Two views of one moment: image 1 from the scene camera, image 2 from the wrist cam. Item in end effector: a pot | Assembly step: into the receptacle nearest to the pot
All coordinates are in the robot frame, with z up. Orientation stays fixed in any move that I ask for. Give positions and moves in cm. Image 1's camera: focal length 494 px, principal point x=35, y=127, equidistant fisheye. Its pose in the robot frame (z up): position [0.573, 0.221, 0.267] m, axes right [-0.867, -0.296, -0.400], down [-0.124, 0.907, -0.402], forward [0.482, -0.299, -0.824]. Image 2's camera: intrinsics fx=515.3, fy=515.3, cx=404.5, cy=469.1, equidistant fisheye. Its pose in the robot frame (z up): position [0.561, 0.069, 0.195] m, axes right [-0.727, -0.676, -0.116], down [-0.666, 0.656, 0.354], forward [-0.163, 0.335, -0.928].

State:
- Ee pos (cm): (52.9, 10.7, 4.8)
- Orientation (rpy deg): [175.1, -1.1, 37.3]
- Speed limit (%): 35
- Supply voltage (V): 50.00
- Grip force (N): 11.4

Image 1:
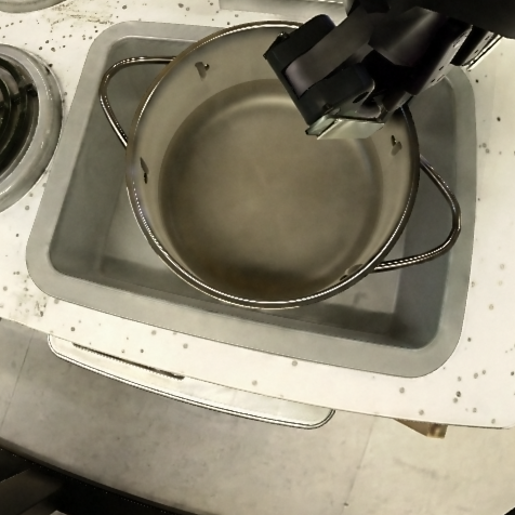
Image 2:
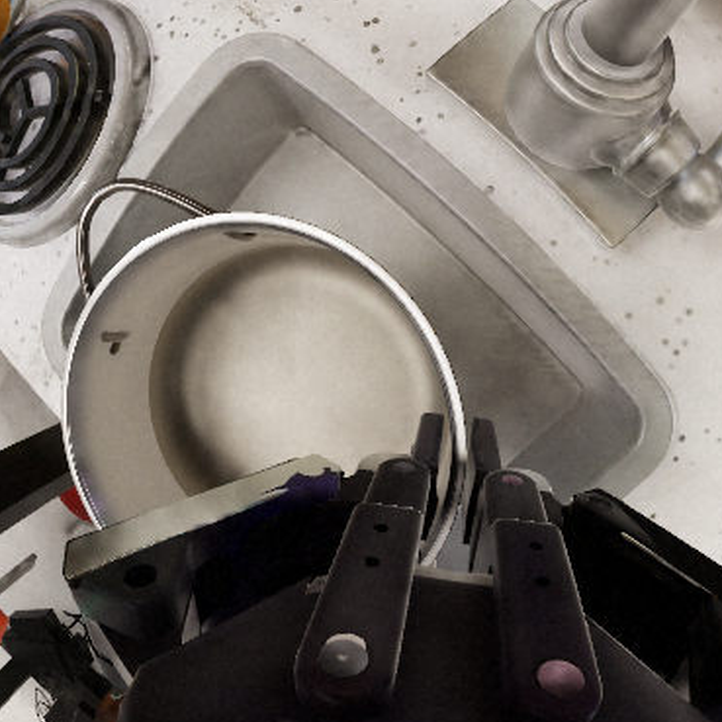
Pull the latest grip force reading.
11.4 N
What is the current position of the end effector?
(52.9, 10.7, 4.8)
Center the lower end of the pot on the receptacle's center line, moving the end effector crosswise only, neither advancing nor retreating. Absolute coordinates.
(53.3, 9.5, 4.8)
